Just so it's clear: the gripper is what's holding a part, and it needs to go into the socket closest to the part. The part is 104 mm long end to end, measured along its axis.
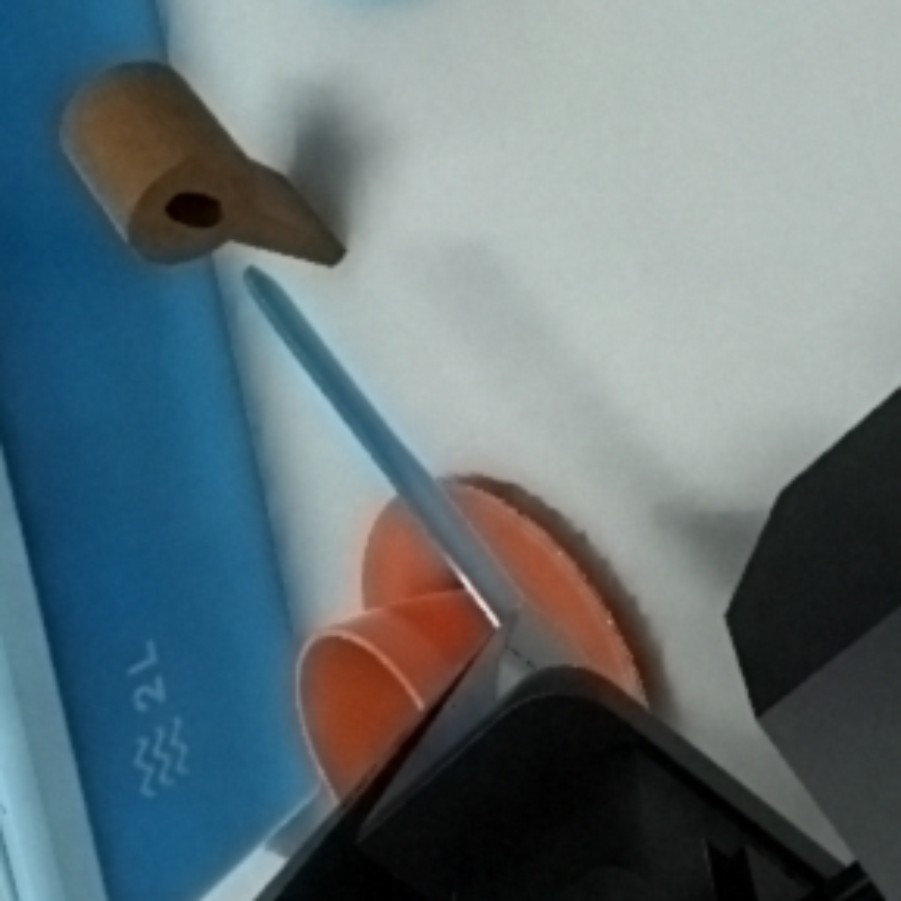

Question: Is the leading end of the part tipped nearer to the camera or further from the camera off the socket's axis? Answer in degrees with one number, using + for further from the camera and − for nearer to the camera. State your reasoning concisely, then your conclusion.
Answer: If it were straight, the part would be seen about 56° from end-on
It's seen about 60° from end-on
Its tail end leans 60 - 56 = 4° further from the camera, so its leading end points nearer to the camera
Final answer: -4
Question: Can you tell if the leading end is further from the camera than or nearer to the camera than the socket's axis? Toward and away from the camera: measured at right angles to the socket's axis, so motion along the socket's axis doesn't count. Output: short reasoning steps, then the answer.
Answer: Leading end at (250, 268), socket at (196, 210)
Gap along the axis ≈ 26.4 mm
Pushed straight in, it lands at (187, 186)
Its miss has a component of 25.0 px nearer to the camera
Scale that way ≈ 3.03 px/mm
Offset = 25.0 / 3.03 = 8.3 mm
Final answer: nearer
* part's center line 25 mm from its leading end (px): (319, 360)
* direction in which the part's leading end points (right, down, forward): [-0.60, -0.72, 0.35]
